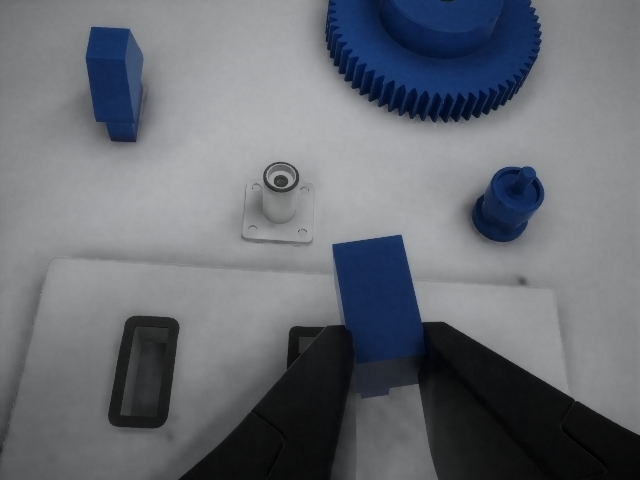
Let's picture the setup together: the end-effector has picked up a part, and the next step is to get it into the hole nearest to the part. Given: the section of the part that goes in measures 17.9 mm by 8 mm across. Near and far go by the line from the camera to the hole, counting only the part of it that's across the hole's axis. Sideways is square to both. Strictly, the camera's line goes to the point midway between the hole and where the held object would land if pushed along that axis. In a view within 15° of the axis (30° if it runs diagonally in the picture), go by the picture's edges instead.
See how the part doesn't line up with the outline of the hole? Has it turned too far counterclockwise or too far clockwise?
counterclockwise
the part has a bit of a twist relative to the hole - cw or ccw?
ccw
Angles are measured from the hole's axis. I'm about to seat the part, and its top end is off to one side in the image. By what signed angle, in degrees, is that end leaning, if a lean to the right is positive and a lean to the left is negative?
-7°
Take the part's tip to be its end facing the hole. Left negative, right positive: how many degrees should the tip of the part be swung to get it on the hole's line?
-7°
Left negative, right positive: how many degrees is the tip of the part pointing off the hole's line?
7°
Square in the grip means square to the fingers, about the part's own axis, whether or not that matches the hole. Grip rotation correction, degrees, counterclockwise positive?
-6°
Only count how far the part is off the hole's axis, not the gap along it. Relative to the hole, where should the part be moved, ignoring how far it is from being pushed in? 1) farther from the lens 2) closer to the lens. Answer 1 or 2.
2
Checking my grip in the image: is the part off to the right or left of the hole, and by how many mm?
Right, 8.0 mm
